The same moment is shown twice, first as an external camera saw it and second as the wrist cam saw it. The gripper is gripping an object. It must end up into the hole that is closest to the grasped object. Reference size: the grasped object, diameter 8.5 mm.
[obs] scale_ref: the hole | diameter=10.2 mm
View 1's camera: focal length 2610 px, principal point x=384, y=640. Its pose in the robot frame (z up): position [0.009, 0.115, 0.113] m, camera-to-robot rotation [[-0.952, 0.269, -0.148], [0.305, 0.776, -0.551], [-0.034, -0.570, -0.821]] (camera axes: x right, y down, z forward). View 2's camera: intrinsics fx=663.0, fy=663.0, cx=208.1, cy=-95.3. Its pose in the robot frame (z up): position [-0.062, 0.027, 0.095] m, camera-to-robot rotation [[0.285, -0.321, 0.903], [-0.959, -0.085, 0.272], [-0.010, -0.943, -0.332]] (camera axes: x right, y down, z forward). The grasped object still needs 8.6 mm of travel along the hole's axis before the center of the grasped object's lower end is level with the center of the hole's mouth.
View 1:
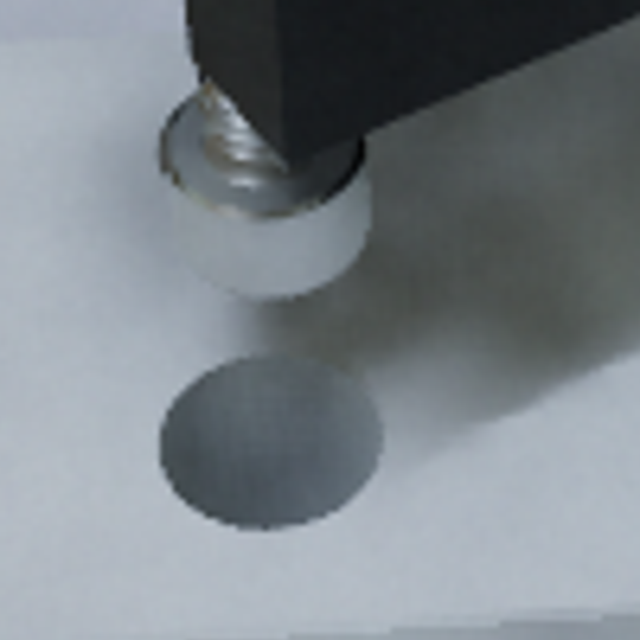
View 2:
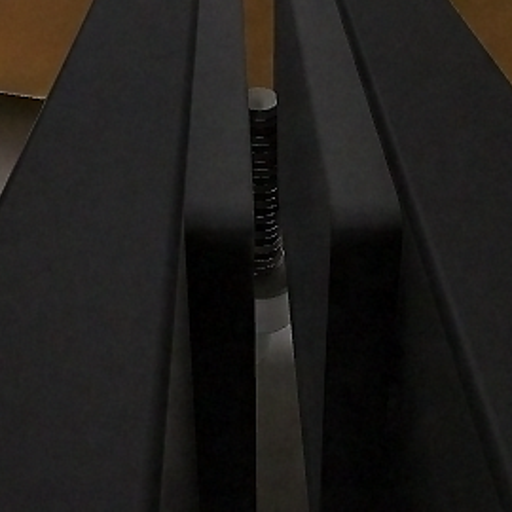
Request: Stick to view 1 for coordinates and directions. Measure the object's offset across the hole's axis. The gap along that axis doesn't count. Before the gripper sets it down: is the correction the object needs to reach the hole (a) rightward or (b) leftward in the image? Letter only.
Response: b
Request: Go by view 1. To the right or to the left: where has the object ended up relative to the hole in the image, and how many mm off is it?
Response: To the right, 1.1 mm
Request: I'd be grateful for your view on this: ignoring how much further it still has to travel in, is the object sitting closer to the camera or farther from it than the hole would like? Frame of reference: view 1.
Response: farther
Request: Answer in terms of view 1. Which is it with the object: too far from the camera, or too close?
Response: Too far from the camera, 4.6 mm.
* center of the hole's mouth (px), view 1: x=270, y=440
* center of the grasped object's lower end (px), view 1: x=272, y=230
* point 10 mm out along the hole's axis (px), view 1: x=253, y=289
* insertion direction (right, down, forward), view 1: [0.03, 0.57, 0.82]
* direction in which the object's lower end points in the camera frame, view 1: [0.03, 0.55, 0.83]
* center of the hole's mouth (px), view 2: x=227, y=331
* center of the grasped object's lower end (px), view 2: x=260, y=300
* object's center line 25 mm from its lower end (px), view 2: x=259, y=107
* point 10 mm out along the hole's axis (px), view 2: x=227, y=266
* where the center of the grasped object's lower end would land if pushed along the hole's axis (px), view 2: x=259, y=356
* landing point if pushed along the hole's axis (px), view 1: x=285, y=360
